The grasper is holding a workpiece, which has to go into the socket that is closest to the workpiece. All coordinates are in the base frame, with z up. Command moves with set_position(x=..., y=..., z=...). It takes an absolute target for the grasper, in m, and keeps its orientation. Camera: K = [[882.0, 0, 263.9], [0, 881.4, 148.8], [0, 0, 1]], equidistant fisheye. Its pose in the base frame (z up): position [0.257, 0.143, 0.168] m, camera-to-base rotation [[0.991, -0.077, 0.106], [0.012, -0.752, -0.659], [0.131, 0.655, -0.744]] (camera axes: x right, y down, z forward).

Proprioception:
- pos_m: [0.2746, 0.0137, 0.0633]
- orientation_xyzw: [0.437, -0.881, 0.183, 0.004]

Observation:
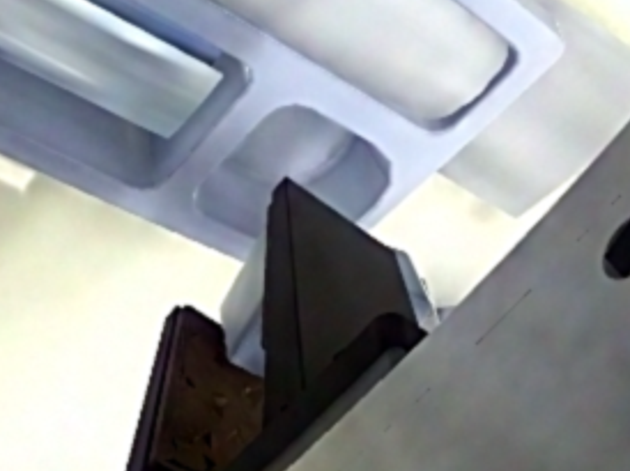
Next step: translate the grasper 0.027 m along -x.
set_position(x=0.2476, y=0.0137, z=0.0633)
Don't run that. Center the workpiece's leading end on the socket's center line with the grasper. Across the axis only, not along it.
set_position(x=0.2755, y=0.0108, z=0.0633)
